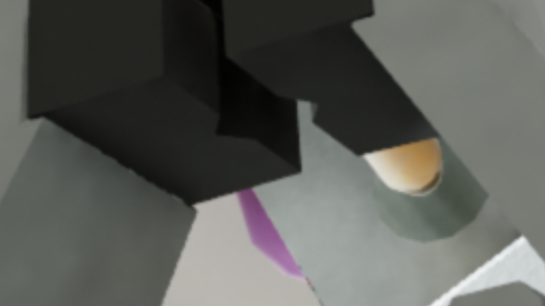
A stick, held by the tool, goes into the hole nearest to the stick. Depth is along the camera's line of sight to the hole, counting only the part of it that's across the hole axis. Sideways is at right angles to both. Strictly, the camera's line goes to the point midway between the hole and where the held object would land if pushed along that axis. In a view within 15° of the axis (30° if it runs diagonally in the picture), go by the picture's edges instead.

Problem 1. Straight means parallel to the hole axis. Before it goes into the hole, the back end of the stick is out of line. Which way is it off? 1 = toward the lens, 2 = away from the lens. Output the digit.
2
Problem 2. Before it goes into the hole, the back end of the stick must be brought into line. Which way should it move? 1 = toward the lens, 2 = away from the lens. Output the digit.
1
